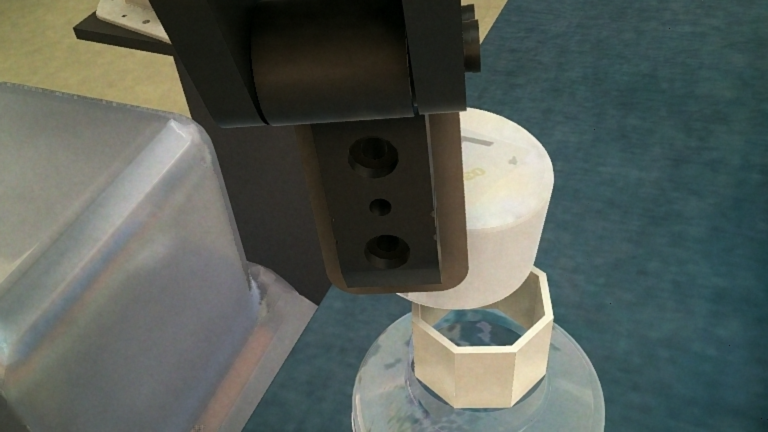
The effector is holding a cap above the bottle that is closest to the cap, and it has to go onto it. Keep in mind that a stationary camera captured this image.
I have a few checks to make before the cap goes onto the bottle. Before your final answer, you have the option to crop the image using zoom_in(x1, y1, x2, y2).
zoom_in(260, 50, 610, 400)
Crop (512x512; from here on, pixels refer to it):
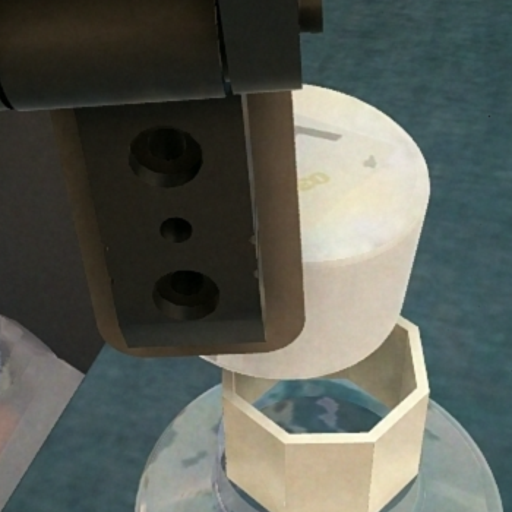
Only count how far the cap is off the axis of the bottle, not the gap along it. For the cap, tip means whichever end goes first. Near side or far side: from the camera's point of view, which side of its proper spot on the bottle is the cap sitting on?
Far side
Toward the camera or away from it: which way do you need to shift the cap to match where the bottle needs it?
Toward
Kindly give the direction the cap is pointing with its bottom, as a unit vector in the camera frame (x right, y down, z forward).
[-0.03, 0.72, 0.69]
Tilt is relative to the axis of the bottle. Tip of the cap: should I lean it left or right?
Right.
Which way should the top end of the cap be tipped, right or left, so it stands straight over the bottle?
It should be tipped left.
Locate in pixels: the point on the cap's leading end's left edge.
(147, 276)
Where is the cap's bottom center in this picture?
(273, 286)
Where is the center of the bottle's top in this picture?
(322, 360)
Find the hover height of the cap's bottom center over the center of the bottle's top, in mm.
5.0 mm
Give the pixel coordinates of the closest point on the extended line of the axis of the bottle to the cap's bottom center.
(322, 334)
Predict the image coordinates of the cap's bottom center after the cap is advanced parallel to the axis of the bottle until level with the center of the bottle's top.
(274, 312)
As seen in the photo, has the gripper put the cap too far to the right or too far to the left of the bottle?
It has put it too far to the left.
